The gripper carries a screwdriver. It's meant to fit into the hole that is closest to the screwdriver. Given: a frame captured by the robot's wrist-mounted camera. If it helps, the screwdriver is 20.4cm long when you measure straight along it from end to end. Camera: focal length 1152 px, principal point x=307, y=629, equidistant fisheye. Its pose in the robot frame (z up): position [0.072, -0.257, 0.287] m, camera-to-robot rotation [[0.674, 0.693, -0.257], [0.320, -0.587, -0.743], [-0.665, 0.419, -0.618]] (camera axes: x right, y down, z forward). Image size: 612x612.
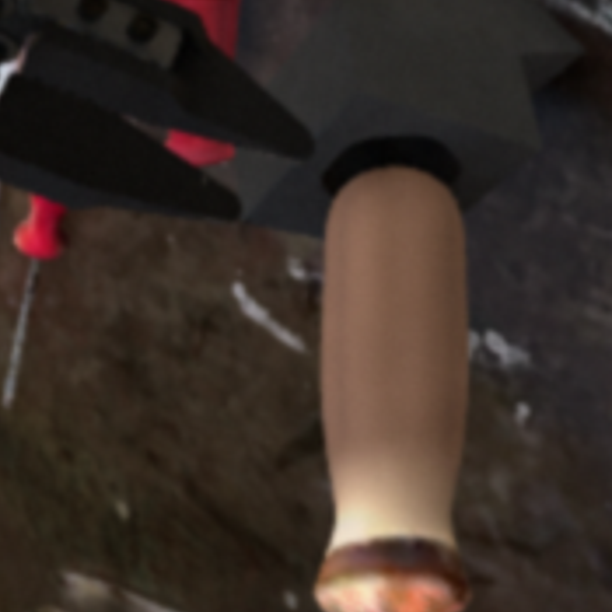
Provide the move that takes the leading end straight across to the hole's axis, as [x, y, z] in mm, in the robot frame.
[-0.1, 0.0, 0.2]

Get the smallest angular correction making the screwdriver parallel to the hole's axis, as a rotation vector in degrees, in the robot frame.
[1, 6, 3]

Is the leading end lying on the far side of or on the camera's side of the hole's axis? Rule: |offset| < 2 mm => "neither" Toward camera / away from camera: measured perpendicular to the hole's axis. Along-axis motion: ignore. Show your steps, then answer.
Leading end at x=394, y=188, hole at x=391, y=175
Gap along the axis ≈ 3.8 mm
Pushed straight in, it lands at x=392, y=175
Its miss has a component of 0.3 px away from the camera
Scale that way ≈ 2.35 px/mm
Offset = 0.3 / 2.35 = 0.1 mm
So: neither

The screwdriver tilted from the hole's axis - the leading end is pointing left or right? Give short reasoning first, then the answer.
Leading end at x=394, y=188
50 mm back along its center line: x=396, y=377
If it were straight, that would be at x=423, y=376
The difference has a component of 27.3 px left
At about 4.6 px/mm, that's 27.3 / 4.6 = 5.9 mm
Its back end leans asin(5.9 / 50) = 7° that way, so its leading end points right
So: right

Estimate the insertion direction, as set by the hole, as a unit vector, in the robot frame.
[-0.79, 0.38, -0.48]

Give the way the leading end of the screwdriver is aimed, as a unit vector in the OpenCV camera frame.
[0.02, -0.97, 0.22]
